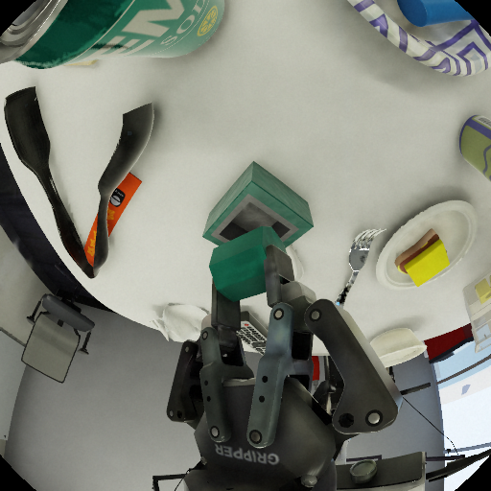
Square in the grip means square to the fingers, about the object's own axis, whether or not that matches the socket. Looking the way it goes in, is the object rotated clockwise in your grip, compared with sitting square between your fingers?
Yes
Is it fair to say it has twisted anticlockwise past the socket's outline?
No
